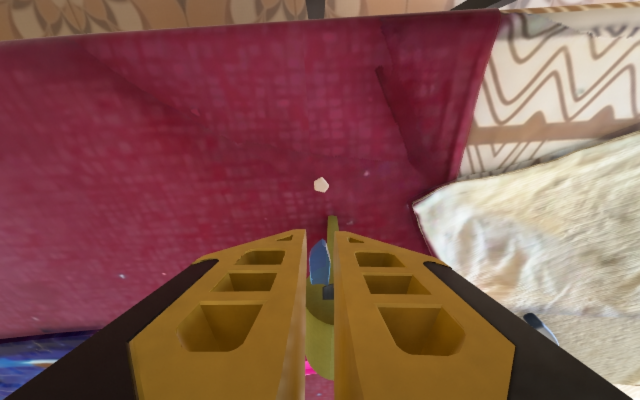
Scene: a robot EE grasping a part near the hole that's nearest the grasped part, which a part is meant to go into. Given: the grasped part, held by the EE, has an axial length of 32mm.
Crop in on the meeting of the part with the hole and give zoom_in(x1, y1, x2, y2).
zoom_in(260, 200, 370, 310)
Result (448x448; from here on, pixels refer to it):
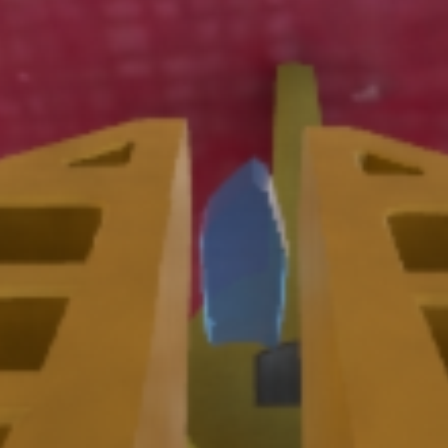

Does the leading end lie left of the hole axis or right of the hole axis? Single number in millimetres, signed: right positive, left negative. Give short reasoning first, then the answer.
Leading end at (244, 333), hole at (317, 371)
Gap along the axis ≈ 5.5 mm
Pushed straight in, it lands at (244, 367)
Its miss has a component of 73.0 px left
Scale that way ≈ 8.69 px/mm
Offset = 73.0 / 8.69 = 8.4 mm
Final answer: -8.4

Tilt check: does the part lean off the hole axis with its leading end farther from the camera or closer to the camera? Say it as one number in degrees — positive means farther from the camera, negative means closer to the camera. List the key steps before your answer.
Leading end at (244, 333)
30 mm back along its center line: (246, 186)
If it were straight, that would be at (244, 113)
The difference has a component of 60.2 px closer to the camera
At about 6.62 px/mm, that's 60.2 / 6.62 = 9.1 mm
Its back end leans asin(9.1 / 30) = 18° that way, so its leading end points farther from the camera
Final answer: 18
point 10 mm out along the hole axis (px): (320, 308)
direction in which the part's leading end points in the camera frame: [-0.01, 0.70, 0.71]
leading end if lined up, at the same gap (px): (319, 337)
